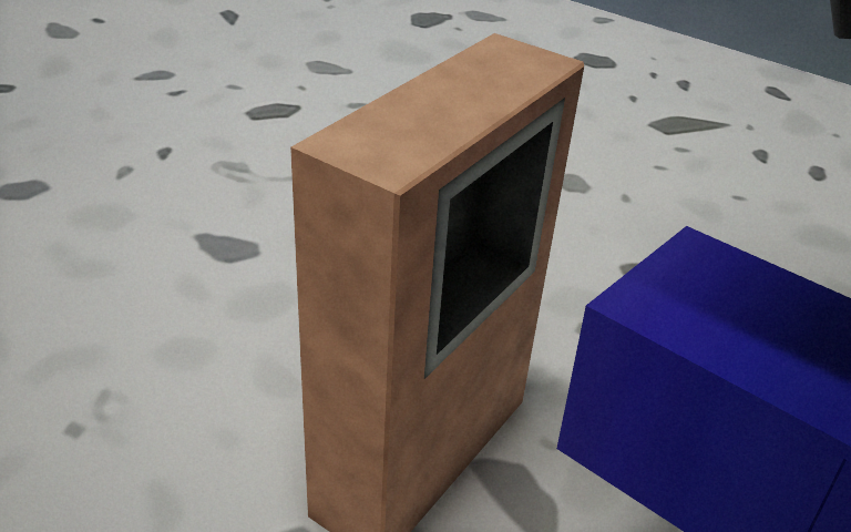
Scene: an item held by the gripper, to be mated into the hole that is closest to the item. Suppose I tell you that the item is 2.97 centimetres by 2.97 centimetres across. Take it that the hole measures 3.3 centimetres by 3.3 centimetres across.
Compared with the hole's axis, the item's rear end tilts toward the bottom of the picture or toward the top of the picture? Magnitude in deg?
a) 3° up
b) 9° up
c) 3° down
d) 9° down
c
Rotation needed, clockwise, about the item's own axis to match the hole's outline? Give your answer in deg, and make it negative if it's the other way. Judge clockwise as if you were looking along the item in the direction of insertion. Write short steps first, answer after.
Across its leading end, its midline runs from (605, 402) to (639, 262)
Matched to the hole, that would run from (606, 401) to (638, 263)
So it's rolled about 1° clockwise
Answer: -1
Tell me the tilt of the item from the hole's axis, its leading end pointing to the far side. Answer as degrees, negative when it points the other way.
+6
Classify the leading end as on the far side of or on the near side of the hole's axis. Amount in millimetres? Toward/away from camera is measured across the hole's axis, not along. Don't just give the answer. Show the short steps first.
Leading end at (621, 336), hole at (495, 237)
Gap along the axis ≈ 27.9 mm
Pushed straight in, it lands at (477, 269)
Its miss has a component of 2.4 px to the near side
Scale that way ≈ 2.11 px/mm
Offset = 2.4 / 2.11 = 1.1 mm
Answer: 1.1 mm to the near side
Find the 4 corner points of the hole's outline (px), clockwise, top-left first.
(450, 199), (553, 121), (528, 266), (436, 355)
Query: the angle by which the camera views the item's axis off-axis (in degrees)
72
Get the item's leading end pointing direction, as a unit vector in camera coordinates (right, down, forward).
[-0.74, -0.42, 0.52]
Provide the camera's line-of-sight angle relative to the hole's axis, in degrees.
68
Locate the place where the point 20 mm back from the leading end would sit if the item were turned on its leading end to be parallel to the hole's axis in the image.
(741, 393)
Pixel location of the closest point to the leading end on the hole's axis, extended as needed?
(639, 302)
